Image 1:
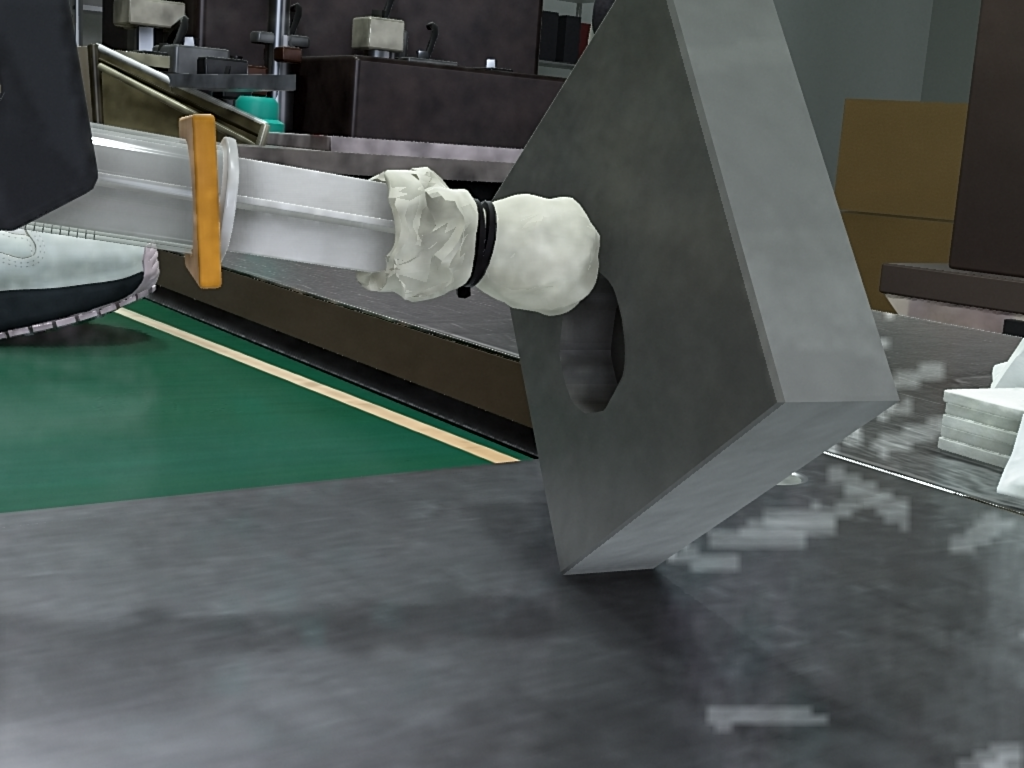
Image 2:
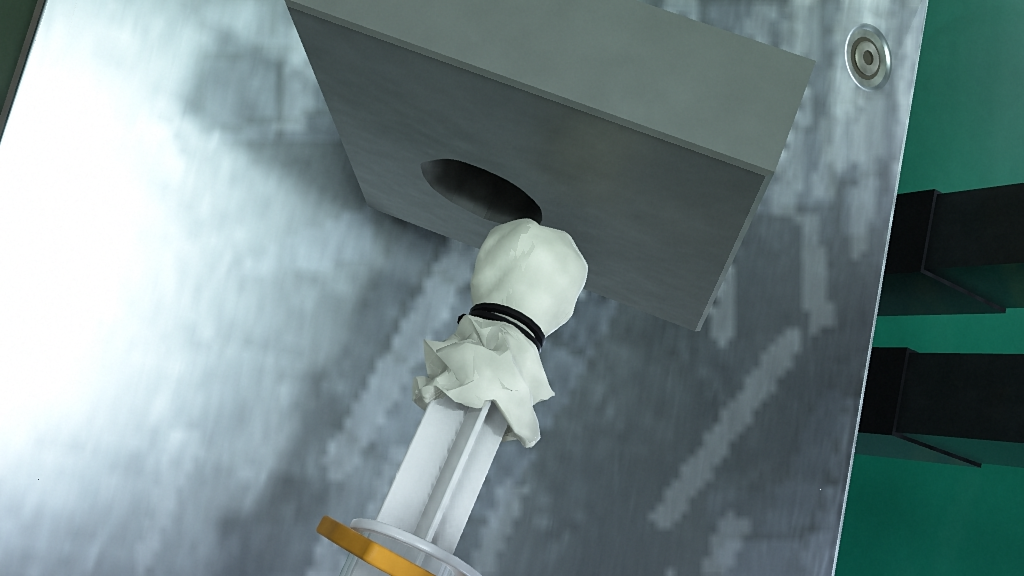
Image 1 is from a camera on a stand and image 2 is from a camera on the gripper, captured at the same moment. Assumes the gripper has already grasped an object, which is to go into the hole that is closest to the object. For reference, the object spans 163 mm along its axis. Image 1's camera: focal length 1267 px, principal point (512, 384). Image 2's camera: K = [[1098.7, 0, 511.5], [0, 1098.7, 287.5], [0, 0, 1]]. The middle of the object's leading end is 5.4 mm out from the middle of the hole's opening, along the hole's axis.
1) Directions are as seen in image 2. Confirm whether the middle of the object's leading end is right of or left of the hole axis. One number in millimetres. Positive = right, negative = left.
14
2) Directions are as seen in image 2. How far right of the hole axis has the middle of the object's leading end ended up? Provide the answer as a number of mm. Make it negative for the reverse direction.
14
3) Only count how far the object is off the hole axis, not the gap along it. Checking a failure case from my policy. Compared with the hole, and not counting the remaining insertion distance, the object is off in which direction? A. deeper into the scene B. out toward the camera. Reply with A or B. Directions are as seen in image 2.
B
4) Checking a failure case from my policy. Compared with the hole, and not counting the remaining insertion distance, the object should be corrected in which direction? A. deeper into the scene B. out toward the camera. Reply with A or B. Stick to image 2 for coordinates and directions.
A
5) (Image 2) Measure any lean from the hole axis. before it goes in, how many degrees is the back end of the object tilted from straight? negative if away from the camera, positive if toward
+7°
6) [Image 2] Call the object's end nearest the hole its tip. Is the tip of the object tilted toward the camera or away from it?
away
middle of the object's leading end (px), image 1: (591, 263)
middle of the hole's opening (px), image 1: (590, 344)
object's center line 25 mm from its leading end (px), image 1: (444, 240)
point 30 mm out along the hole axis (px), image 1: (425, 343)
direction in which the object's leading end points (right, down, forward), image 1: [0.93, 0.11, 0.34]
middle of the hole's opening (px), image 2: (482, 195)
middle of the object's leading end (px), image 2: (549, 236)
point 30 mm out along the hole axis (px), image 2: (416, 339)
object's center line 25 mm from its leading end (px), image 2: (495, 358)
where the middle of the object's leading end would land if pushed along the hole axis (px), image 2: (560, 210)
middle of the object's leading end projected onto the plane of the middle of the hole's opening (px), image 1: (620, 264)
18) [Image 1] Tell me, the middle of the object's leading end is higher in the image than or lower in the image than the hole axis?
higher
